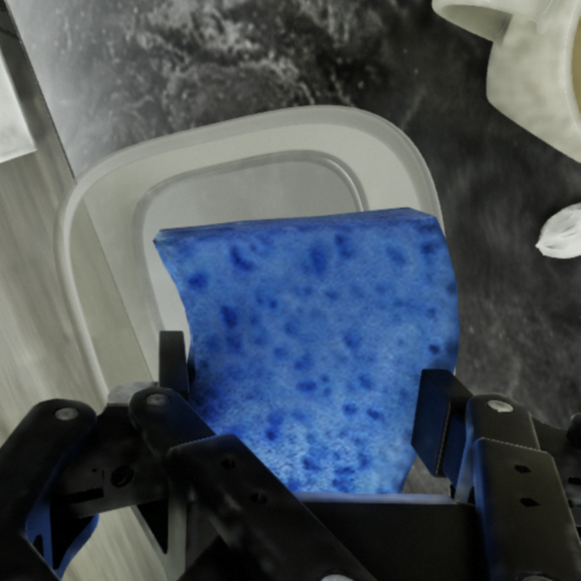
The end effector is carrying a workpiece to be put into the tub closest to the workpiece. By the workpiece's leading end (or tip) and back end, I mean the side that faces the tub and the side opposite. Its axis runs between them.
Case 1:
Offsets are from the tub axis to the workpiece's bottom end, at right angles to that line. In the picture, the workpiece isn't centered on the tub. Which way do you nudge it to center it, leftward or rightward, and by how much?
Leftward, 17.7 mm

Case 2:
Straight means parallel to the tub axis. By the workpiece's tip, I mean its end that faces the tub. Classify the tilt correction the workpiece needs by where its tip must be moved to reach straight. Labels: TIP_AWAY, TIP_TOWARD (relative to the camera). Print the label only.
TIP_TOWARD

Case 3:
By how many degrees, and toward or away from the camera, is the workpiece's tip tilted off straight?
5 degrees, away from the camera.

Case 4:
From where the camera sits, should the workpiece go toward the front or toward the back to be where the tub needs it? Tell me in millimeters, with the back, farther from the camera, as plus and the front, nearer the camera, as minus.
+12.6 mm

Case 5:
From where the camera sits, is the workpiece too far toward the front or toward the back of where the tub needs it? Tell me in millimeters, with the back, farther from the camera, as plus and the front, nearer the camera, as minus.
-12.6 mm

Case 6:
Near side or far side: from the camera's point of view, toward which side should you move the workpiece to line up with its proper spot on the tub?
Far side

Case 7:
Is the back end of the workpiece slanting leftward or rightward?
It slants rightward.
